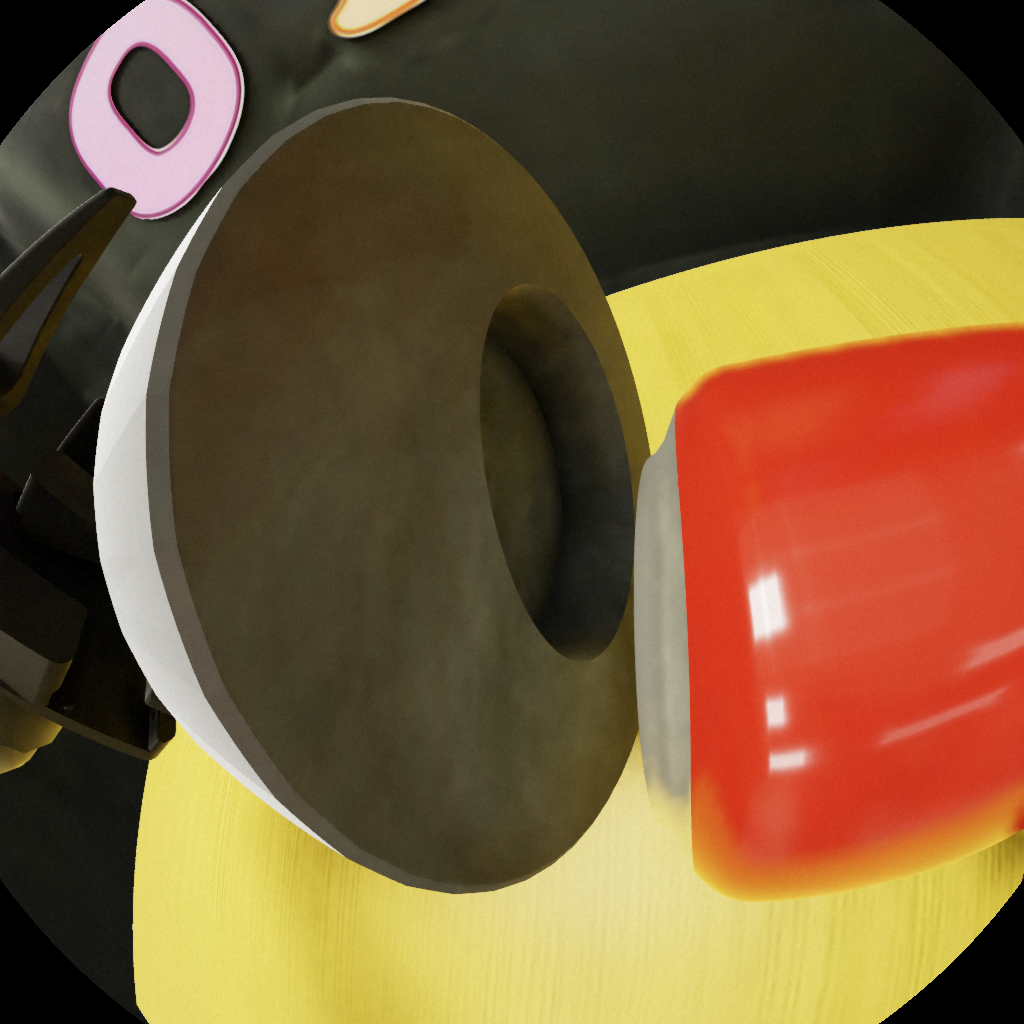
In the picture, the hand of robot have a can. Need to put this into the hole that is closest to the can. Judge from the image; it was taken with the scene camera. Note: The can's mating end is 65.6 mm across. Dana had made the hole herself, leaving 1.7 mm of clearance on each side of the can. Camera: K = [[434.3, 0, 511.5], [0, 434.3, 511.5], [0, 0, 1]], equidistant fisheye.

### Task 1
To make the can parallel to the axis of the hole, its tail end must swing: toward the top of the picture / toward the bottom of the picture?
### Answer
down

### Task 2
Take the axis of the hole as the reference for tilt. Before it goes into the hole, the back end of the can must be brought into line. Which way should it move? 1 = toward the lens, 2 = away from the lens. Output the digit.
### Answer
1

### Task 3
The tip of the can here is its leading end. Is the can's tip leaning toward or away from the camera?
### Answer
It's leaning toward the camera.

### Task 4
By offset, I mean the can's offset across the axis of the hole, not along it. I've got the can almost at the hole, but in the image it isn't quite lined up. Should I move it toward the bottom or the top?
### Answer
top

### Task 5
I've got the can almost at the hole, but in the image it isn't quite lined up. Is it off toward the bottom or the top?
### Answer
bottom

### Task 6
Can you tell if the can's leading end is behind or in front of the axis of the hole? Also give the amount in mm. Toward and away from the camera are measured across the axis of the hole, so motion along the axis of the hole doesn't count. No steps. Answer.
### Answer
17.6 mm in front

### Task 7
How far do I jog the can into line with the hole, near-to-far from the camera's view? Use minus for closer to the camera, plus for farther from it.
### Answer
+17.6 mm
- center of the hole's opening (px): (585, 467)
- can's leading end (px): (673, 640)
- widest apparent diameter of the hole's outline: 381 px
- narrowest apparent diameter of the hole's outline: 143 px
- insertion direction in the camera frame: [-0.86, 0.11, 0.49]
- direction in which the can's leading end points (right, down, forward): [-0.87, 0.15, 0.46]
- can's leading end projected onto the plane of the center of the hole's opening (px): (559, 640)
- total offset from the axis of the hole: 32.8 mm
